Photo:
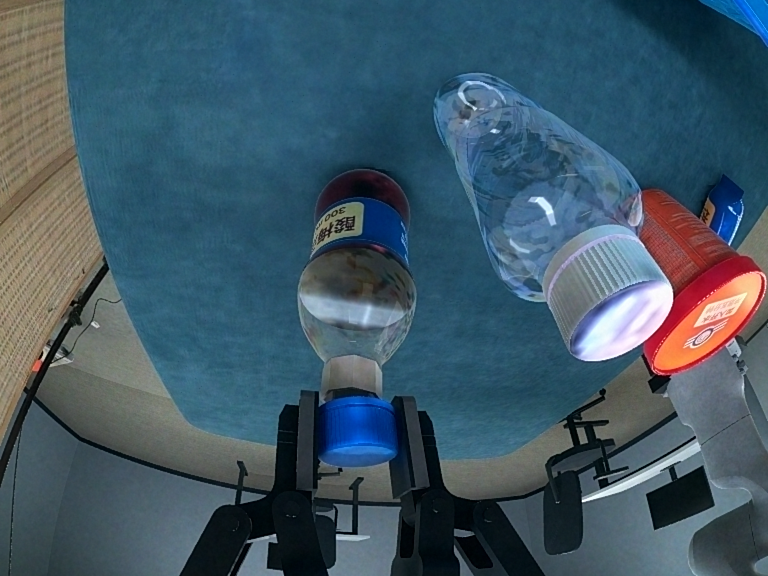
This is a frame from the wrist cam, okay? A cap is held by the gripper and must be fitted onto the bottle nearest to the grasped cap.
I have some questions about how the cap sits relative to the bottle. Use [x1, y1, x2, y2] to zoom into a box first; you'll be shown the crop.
[280, 350, 420, 490]
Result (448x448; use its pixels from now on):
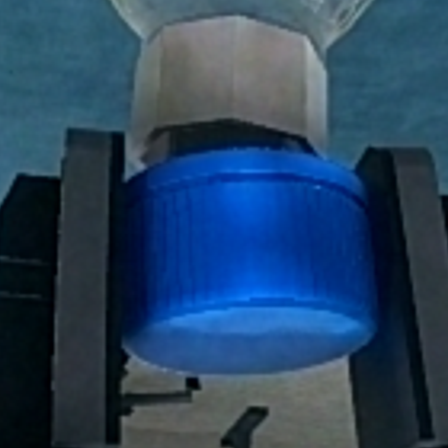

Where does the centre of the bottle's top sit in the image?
(226, 165)

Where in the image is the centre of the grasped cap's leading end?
(239, 205)

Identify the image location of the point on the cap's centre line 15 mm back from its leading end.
(247, 321)

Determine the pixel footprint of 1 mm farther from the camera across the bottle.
3.4

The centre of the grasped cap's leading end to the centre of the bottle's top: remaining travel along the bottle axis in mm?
7.0 mm

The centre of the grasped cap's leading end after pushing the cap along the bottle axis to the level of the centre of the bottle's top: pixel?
(241, 154)

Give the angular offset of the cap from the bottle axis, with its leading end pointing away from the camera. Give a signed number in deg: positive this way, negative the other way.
1

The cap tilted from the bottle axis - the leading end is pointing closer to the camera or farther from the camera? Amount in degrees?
Farther, 1°

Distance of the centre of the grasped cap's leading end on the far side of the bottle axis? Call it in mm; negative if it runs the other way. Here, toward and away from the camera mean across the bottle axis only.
-3.3

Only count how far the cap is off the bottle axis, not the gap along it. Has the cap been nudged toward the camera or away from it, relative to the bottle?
Toward it

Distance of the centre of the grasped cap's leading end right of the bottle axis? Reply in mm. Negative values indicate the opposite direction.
1.7

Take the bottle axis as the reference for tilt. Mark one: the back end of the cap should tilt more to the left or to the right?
left
